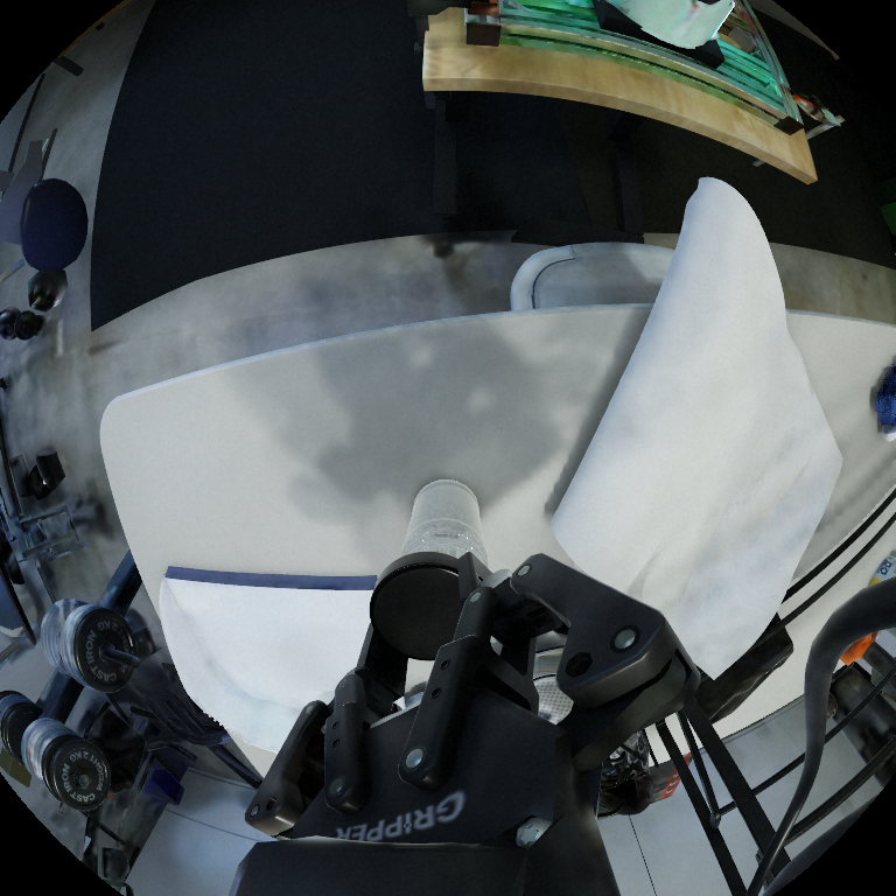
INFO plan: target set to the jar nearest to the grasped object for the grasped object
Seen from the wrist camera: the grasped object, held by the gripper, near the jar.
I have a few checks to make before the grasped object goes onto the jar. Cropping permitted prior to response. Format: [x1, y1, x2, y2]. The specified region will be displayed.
[320, 530, 530, 740]
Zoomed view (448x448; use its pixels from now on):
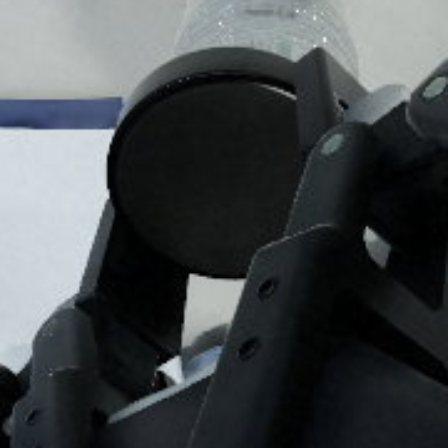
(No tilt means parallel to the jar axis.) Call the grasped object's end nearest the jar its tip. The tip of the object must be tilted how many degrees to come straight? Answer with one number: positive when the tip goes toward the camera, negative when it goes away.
+6°
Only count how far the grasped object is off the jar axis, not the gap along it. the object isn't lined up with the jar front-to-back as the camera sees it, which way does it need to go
back, away from the camera
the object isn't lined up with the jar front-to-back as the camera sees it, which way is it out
forward, toward the camera
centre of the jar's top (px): (263, 110)
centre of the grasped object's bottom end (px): (232, 153)
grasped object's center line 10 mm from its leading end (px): (231, 178)
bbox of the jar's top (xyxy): [171, 29, 356, 183]
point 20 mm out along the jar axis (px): (261, 159)
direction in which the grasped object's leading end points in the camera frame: [-0.02, -0.11, 0.99]
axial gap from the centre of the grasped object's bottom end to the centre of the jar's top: 0.0214 m
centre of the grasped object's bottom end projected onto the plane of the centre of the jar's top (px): (237, 101)
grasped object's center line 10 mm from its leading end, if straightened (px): (230, 181)
